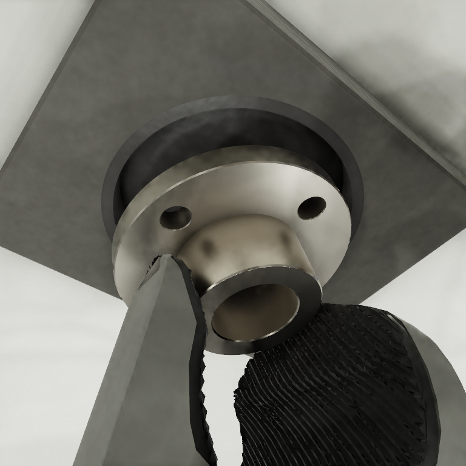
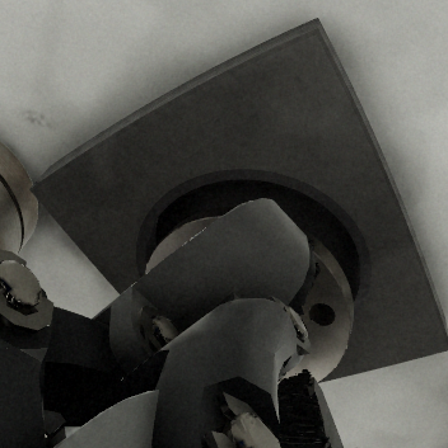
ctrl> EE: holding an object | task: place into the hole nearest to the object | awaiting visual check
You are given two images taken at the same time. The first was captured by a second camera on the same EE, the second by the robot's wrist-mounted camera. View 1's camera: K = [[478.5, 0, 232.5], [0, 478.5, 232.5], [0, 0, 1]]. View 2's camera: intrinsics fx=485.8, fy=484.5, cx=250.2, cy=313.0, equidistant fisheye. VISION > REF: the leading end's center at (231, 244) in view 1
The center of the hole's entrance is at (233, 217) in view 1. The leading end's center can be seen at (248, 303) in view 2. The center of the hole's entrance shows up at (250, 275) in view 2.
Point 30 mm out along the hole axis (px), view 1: (238, 305)
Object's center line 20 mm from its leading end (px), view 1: (253, 308)
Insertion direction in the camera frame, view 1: [-0.04, -0.65, 0.76]
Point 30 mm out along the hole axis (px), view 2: (235, 355)
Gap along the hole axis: 10.8 mm
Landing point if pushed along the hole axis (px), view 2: (253, 277)
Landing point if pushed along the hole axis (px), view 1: (230, 216)

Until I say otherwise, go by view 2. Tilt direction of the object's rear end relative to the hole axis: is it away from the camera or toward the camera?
Toward

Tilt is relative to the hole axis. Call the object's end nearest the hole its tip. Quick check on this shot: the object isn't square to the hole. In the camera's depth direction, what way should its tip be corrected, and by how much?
Toward the camera, 6°

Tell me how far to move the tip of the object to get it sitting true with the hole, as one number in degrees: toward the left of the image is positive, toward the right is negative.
11°

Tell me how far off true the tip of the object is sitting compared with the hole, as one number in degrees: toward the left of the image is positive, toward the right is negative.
-11°

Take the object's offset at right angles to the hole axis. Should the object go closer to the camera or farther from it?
Closer

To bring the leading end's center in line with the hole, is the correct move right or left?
Left

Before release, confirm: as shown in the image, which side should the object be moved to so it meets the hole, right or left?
Left

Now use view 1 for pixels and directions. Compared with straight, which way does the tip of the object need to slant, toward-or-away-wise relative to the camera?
Away from the camera

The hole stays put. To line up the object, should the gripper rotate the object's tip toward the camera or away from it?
Rotate the tip 4° away from the camera.
